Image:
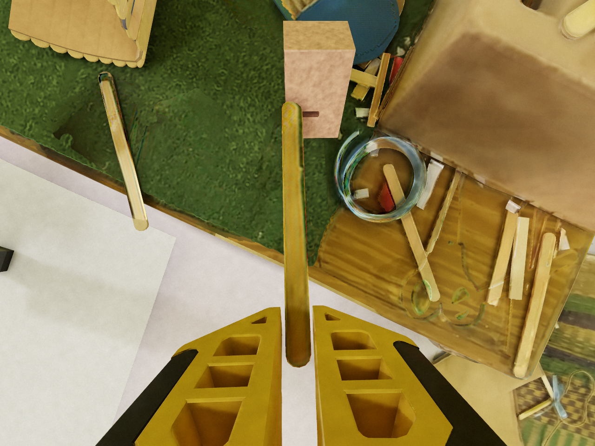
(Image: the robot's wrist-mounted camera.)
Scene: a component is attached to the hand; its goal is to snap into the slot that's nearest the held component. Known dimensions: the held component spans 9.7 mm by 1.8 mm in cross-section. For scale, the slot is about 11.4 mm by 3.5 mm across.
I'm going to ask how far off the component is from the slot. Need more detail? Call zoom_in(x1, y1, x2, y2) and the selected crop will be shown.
zoom_in(240, 50, 360, 170)
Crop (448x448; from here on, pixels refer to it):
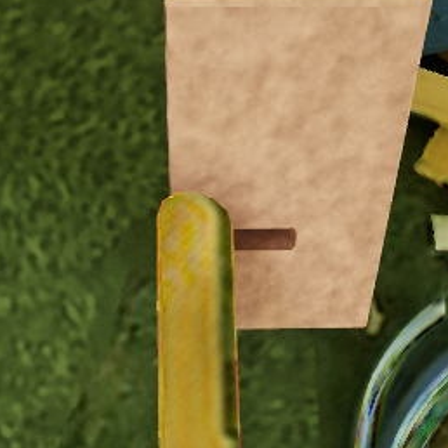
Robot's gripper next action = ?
Swing the component's tail end 15.7° towards the camera, pivoting on its leading end. Twist it 12.4° counterclockwise, as seen from its tail end. Shift the component 8 mm right and 10 mm away from the camera. Then slide it straight in.
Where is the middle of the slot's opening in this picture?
(254, 239)
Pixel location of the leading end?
(193, 194)
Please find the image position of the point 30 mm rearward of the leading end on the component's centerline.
(199, 410)
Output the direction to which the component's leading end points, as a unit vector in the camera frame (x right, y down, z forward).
[-0.03, -0.97, 0.23]
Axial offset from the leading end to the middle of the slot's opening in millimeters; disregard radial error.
3 mm
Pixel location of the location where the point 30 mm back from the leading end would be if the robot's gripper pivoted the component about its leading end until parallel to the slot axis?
(201, 366)
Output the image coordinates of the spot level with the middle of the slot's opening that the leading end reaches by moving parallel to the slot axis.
(193, 180)
